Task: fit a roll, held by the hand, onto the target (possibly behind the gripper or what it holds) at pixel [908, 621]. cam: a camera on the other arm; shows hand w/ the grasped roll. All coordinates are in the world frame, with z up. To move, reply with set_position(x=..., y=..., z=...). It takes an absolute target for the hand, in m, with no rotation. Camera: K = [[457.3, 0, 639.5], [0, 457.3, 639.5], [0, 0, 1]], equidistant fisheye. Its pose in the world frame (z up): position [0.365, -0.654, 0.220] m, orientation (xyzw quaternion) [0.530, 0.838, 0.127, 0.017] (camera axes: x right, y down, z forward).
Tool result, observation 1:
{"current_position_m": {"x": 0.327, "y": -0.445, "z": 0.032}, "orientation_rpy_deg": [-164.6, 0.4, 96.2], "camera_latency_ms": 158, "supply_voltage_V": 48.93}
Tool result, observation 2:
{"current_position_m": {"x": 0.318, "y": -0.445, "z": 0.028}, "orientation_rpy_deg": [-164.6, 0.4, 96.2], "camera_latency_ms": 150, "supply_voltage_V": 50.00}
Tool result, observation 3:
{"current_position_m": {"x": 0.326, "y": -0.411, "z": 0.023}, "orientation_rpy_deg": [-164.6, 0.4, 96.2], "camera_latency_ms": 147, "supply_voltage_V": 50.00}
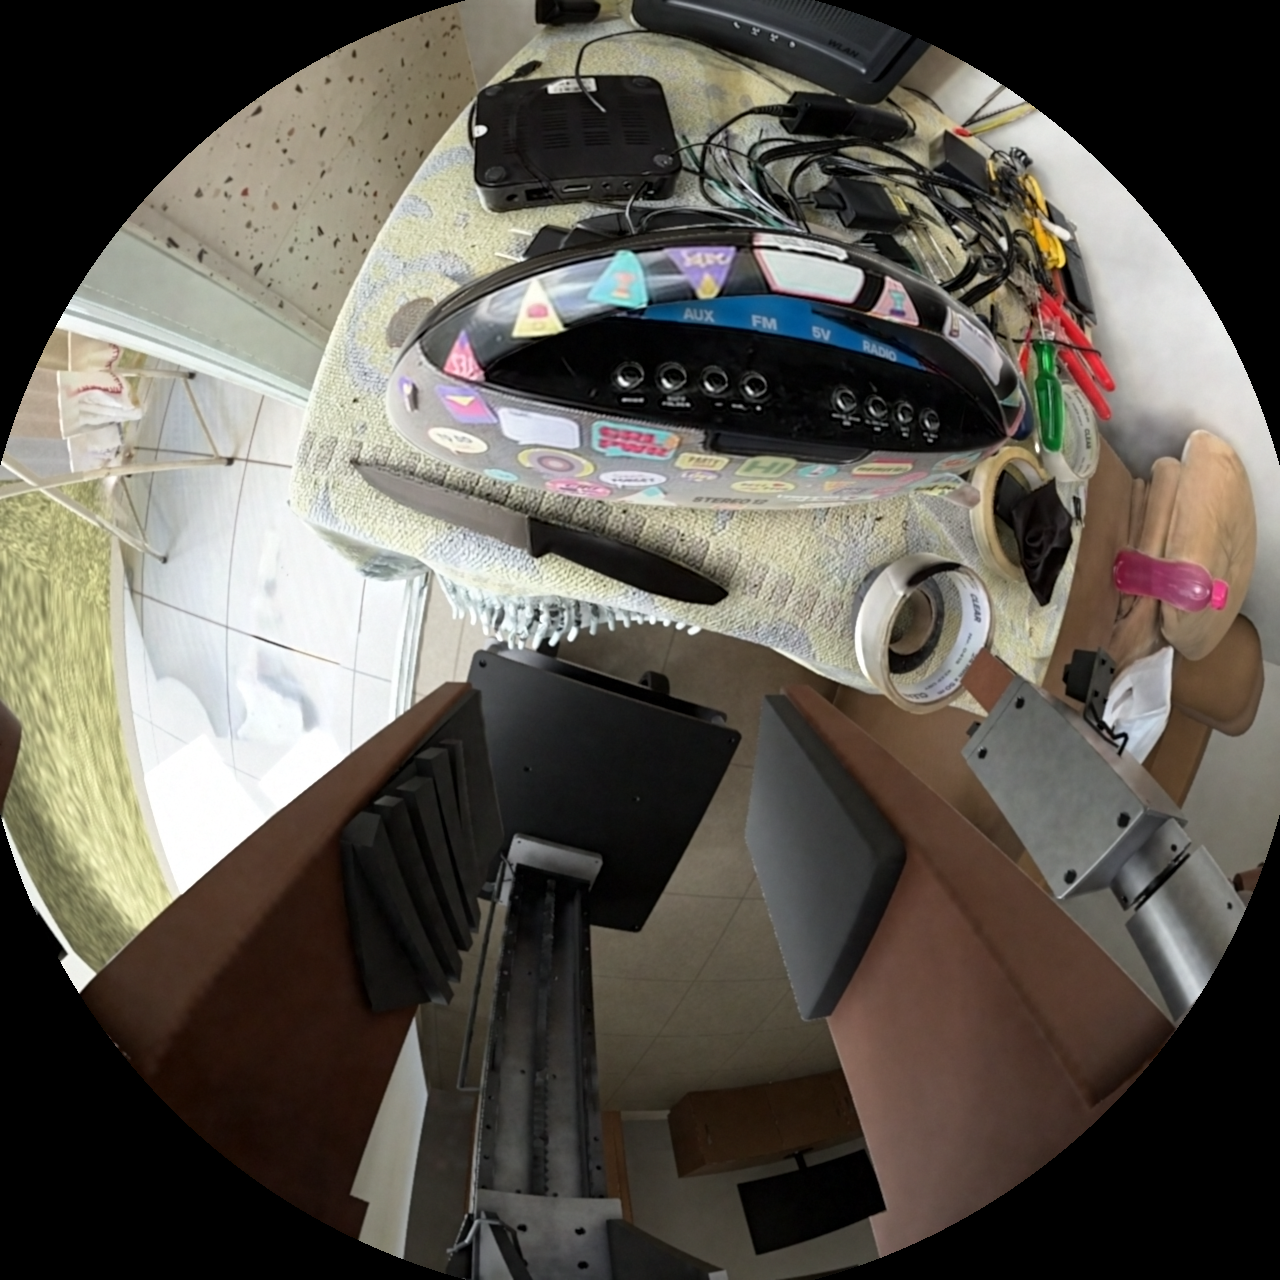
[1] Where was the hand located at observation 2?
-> {"x": 0.318, "y": -0.445, "z": 0.028}
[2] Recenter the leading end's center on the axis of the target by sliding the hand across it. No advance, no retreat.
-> set_position(x=0.325, y=-0.412, z=0.023)
